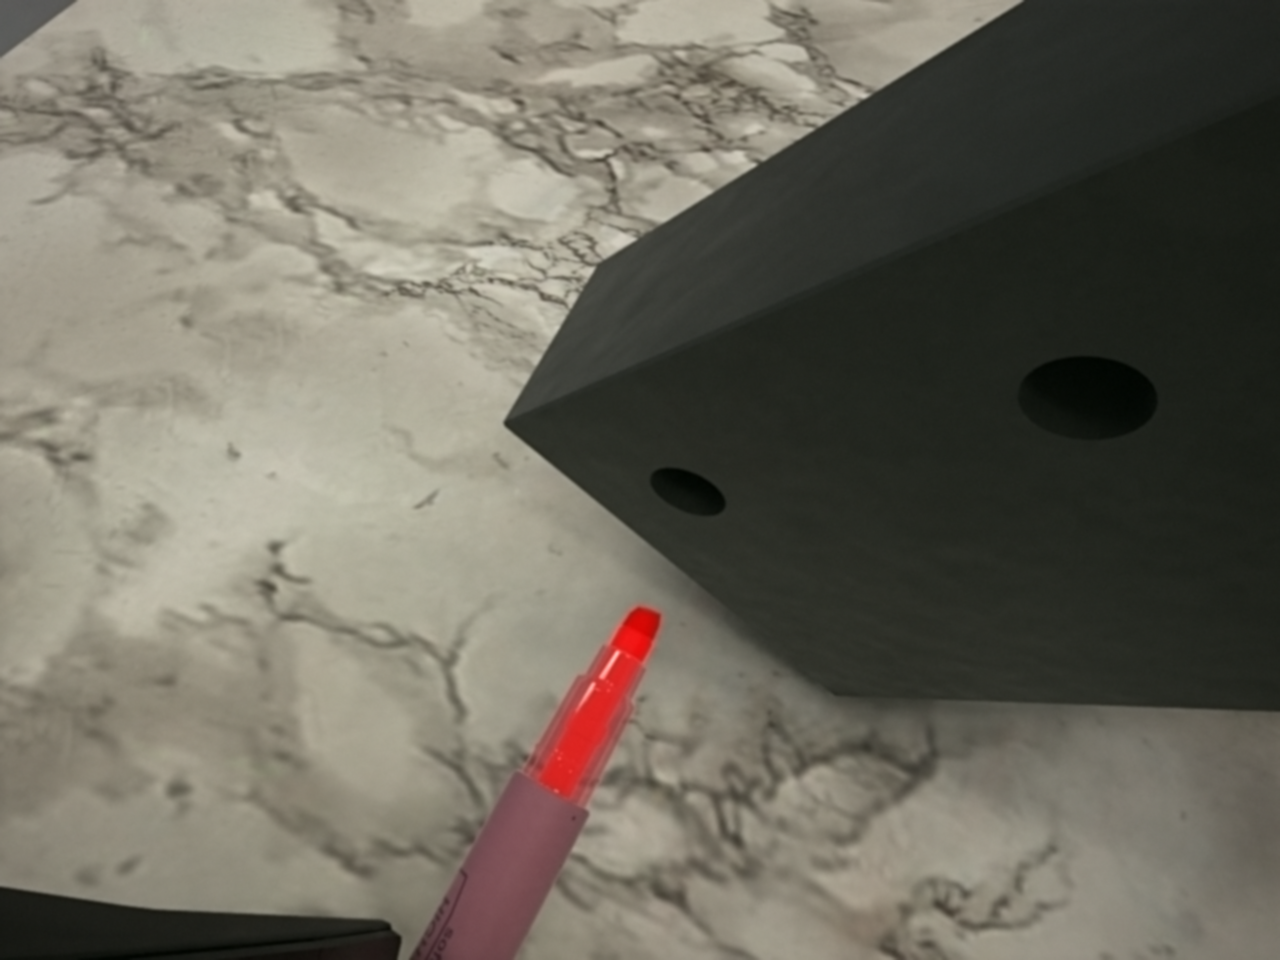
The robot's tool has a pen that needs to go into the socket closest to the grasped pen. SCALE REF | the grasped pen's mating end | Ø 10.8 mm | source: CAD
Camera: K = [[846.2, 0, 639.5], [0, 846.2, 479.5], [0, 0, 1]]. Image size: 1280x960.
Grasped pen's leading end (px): (652, 605)
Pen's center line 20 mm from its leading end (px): (577, 745)
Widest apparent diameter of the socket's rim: 81 px
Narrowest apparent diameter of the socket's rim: 39 px
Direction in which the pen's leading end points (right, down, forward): [0.47, -0.83, 0.31]
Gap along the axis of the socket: 18 mm
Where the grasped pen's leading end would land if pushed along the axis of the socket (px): (699, 496)
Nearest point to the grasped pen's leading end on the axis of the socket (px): (639, 601)

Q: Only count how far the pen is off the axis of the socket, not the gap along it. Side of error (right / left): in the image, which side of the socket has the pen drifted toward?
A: Right

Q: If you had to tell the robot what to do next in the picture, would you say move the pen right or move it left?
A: I'd say move it left.

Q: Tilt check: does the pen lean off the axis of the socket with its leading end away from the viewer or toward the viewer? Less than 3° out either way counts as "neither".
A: Toward

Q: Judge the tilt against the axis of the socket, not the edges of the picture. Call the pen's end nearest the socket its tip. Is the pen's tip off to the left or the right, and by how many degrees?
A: The right, 5°
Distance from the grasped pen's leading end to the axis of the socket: 2 mm
